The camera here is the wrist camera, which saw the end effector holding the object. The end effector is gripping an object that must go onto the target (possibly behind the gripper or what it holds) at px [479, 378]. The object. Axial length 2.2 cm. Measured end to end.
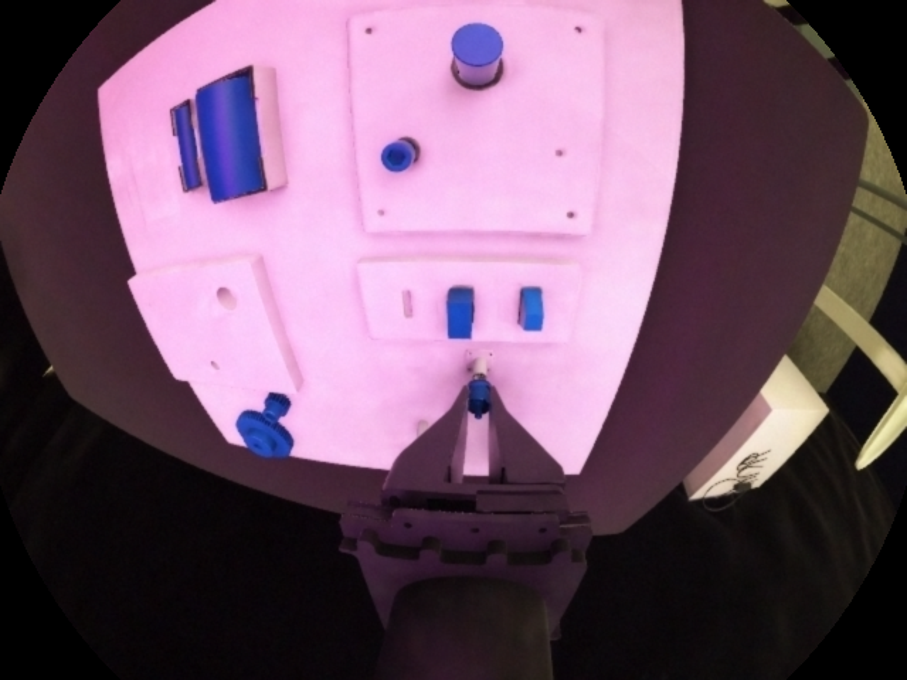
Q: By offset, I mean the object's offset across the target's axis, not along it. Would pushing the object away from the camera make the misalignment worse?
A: No
